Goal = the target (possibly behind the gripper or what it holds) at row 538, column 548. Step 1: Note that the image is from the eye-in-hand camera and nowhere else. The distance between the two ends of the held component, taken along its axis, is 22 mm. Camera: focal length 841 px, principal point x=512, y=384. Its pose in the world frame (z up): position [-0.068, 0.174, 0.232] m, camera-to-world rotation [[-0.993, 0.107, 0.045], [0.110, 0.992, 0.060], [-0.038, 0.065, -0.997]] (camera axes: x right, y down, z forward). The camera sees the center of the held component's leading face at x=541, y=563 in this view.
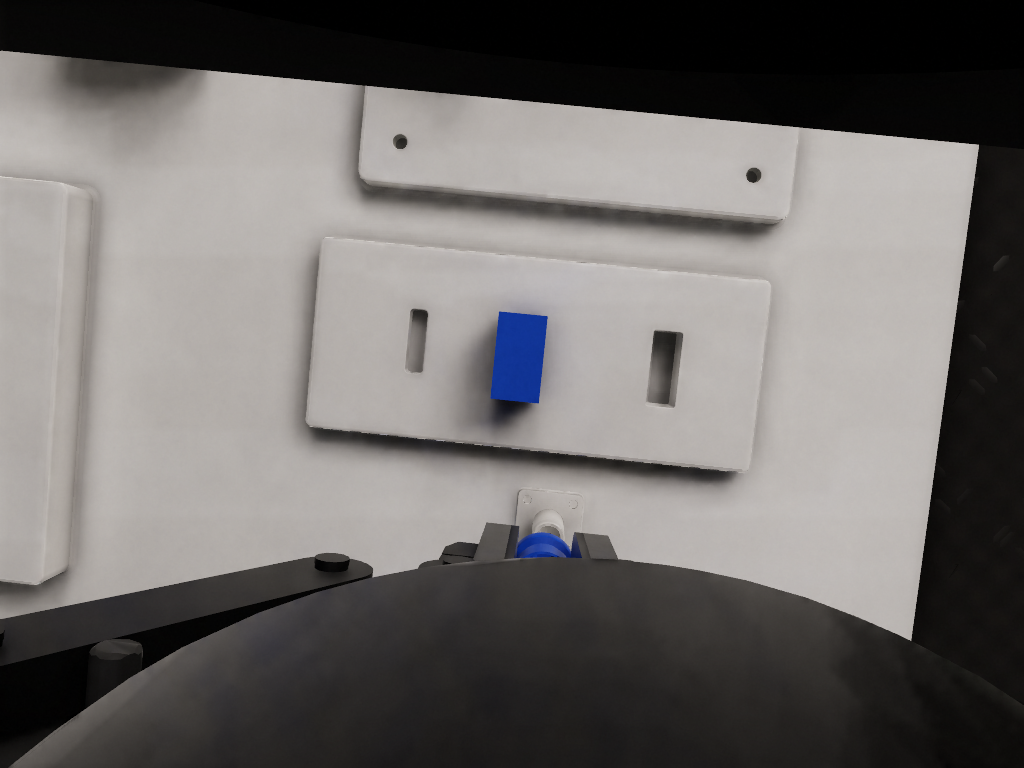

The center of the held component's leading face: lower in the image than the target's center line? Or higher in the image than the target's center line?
Higher
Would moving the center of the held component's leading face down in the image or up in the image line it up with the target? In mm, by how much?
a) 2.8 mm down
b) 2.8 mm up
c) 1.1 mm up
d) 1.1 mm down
a
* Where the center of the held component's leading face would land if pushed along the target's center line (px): x=542, y=527
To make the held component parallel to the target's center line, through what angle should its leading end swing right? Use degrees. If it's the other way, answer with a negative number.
0.3
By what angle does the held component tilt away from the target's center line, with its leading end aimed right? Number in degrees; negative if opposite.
-0.3
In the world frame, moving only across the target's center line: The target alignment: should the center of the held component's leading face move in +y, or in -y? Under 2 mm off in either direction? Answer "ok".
+y
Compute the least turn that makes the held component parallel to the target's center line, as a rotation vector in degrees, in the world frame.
[0, 0, 0]
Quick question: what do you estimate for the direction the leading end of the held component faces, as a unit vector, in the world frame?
[0.01, 0.01, -1.00]
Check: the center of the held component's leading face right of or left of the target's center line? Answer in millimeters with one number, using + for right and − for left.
-1.6
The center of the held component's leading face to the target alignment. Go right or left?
Right
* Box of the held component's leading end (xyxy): [509, 531, 573, 595]
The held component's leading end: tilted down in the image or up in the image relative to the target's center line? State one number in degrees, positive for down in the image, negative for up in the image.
0.4
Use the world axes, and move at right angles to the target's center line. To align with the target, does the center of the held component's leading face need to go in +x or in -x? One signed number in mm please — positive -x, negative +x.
1.3
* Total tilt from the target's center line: 0.6 degrees
